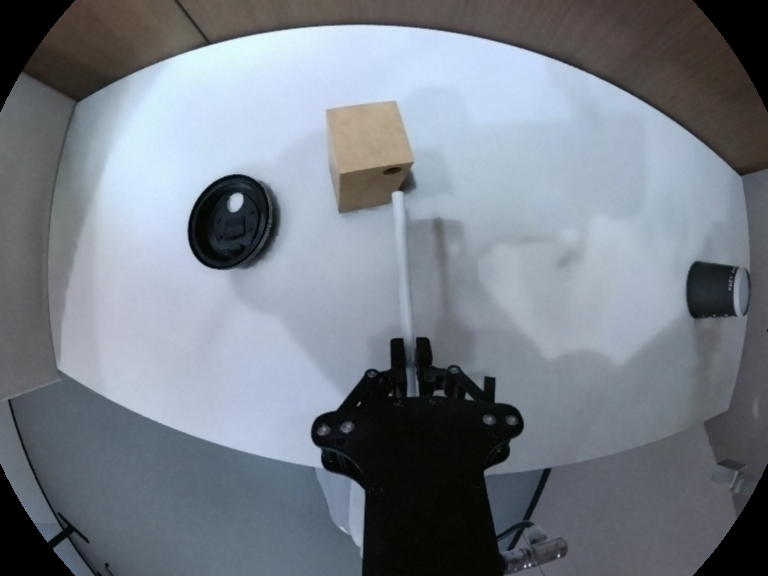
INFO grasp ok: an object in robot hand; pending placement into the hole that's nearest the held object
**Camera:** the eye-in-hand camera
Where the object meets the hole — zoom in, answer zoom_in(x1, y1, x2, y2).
zoom_in(330, 140, 430, 240)
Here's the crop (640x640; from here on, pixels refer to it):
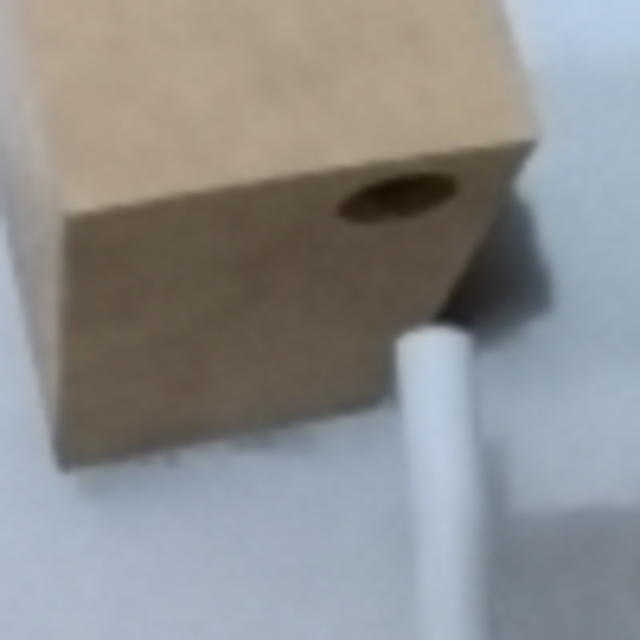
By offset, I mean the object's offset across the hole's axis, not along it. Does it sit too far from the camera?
Yes.
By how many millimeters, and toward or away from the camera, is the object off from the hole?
6 mm away from the camera.
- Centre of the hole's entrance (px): [398, 198]
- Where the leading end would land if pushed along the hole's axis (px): [401, 220]
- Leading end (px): [434, 342]
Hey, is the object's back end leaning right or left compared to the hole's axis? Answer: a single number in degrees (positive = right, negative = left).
-10
